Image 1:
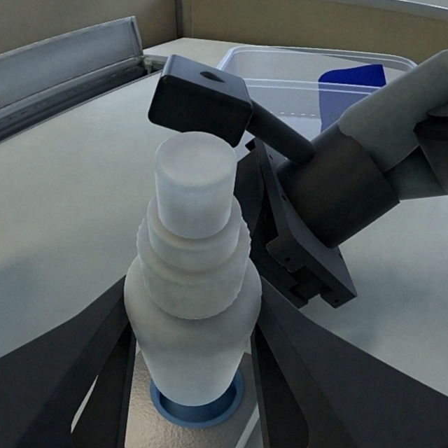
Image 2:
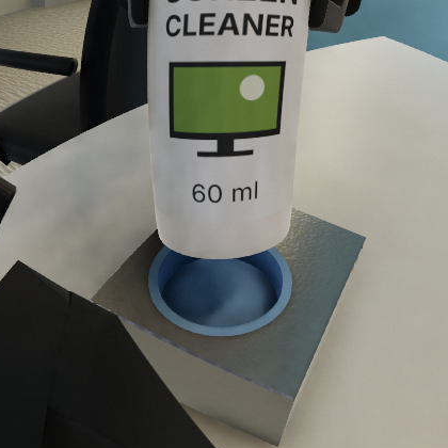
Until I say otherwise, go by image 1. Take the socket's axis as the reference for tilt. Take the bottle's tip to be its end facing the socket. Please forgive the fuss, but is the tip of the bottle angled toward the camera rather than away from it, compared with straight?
No

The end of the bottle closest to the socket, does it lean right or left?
It leans left.

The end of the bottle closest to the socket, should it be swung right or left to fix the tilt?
It should be swung right.
